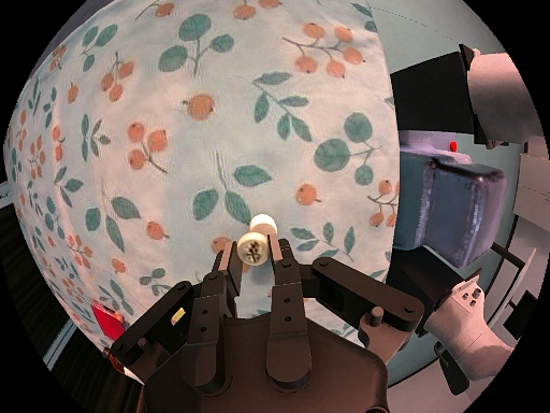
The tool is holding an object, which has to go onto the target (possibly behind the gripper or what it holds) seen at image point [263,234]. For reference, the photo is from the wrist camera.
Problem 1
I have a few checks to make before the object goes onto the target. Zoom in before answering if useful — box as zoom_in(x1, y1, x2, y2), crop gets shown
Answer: zoom_in(200, 190, 310, 300)
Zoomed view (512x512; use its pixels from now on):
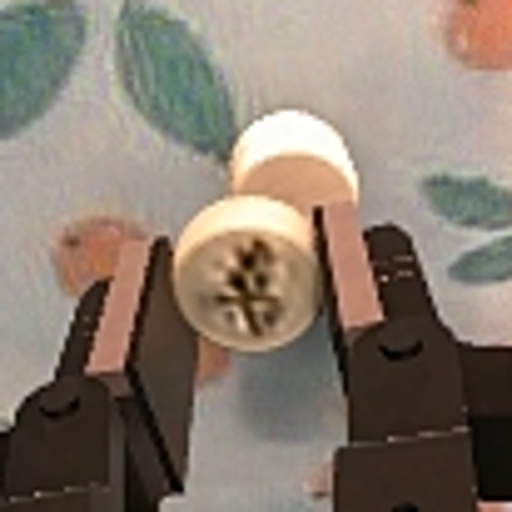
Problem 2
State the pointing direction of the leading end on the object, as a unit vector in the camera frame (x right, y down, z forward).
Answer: [-0.08, -0.29, 0.95]
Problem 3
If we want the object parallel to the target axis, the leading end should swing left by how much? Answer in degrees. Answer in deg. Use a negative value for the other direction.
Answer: 0
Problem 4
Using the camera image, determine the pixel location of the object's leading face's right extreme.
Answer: [324, 259]
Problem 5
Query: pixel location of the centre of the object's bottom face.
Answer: [251, 260]
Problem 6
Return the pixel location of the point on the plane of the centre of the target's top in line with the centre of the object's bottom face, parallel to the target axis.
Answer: [252, 196]
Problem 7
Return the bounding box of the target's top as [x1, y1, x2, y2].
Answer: [231, 147, 357, 261]
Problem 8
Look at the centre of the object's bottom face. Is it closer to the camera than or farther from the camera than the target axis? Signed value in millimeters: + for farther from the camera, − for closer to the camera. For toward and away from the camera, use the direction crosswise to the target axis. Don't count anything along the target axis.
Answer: -2.3
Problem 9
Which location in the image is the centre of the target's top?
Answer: [294, 206]
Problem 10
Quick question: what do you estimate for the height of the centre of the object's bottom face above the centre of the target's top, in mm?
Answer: 23.2 mm
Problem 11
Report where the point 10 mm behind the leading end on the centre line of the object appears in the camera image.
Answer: [250, 292]
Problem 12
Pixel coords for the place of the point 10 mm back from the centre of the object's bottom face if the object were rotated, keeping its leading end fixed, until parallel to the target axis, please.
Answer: [250, 293]
